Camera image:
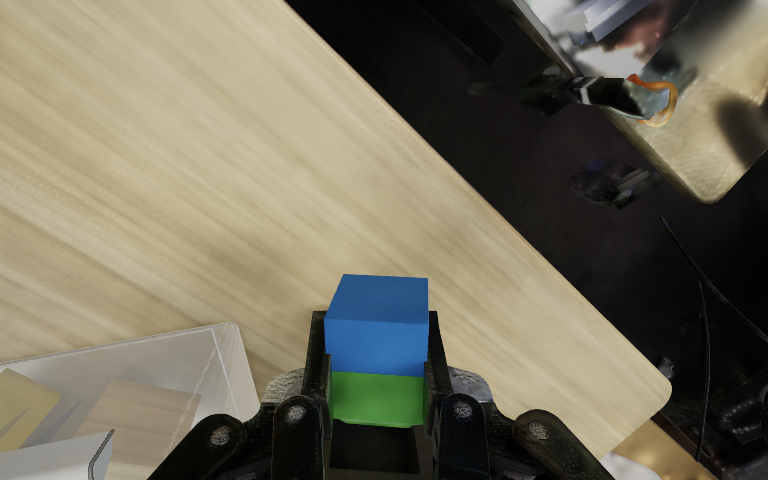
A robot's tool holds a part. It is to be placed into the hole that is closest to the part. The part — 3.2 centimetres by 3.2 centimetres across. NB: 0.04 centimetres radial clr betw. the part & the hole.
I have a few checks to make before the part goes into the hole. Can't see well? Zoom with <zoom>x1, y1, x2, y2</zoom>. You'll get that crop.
<zoom>240, 200, 520, 480</zoom>
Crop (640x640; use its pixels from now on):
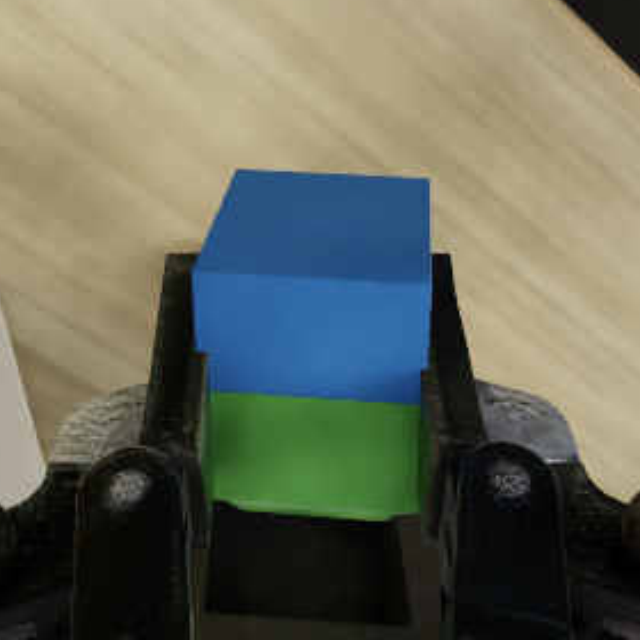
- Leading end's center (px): (321, 454)
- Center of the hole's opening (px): (306, 535)
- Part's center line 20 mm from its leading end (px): (321, 352)
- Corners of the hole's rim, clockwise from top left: (217, 457), (390, 473), (412, 627), (202, 612)
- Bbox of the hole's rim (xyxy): [202, 457, 412, 627]
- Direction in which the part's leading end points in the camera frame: [-0.01, 0.94, 0.35]
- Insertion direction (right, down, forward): [-0.15, 0.93, 0.34]
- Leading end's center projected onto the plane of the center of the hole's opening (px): (305, 537)
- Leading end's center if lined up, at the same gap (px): (321, 452)
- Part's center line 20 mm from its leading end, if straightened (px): (339, 353)

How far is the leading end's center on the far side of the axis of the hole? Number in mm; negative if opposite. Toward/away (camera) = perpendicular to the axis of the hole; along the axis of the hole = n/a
-0.4

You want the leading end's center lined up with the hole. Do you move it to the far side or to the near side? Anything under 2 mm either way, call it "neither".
neither

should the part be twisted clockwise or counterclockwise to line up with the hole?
counterclockwise

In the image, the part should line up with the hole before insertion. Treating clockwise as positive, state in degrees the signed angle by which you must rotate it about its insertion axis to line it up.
-7.9°

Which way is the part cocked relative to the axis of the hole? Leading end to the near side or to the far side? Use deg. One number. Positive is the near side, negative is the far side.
-1.8

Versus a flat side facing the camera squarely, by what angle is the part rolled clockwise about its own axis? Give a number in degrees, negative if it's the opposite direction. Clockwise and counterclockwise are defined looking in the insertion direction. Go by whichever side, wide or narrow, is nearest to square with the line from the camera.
+5.7

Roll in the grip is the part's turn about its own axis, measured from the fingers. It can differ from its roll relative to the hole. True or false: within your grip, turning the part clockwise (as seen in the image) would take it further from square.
True

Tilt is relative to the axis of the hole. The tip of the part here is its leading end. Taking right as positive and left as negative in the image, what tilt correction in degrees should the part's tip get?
-8.0°

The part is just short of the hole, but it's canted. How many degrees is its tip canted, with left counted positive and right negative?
-8.0°
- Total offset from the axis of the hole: 0.4 mm
